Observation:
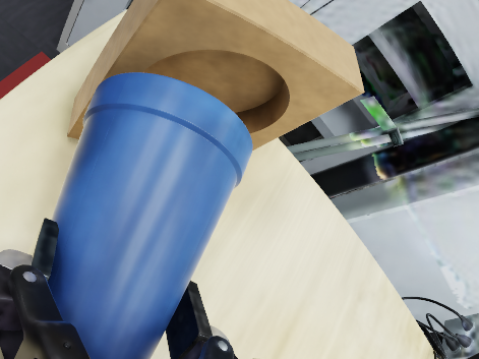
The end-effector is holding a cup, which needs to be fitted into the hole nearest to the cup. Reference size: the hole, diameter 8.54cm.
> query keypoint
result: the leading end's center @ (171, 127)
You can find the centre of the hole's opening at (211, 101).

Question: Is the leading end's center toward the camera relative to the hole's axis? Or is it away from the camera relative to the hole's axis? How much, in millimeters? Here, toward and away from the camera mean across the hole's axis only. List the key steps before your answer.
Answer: Leading end at (171, 127), hole at (211, 101)
Gap along the axis ≈ 21.8 mm
Pushed straight in, it lands at (174, 92)
Its miss has a component of 7.1 px toward the camera
Scale that way ≈ 1.04 px/mm
Offset = 7.1 / 1.04 = 6.8 mm
Answer: 6.8 mm toward
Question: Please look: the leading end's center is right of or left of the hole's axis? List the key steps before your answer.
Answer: Leading end at (171, 127), hole at (211, 101)
Gap along the axis ≈ 21.8 mm
Pushed straight in, it lands at (174, 92)
Its miss has a component of 38.1 px left
Scale that way ≈ 1.86 px/mm
Offset = 38.1 / 1.86 = 20.5 mm
Answer: Left
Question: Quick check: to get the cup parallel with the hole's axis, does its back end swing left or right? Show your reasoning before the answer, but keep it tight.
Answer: Leading end at (171, 127)
50 mm back along its center line: (134, 216)
If it were straight, that would be at (164, 222)
The difference has a component of 30.4 px left
At about 2.16 px/mm, that's 30.4 / 2.16 = 14.1 mm
Its back end leans asin(14.1 / 50) = 16° that way, so its leading end points right
Answer: Right
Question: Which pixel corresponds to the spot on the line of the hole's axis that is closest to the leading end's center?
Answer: (211, 135)
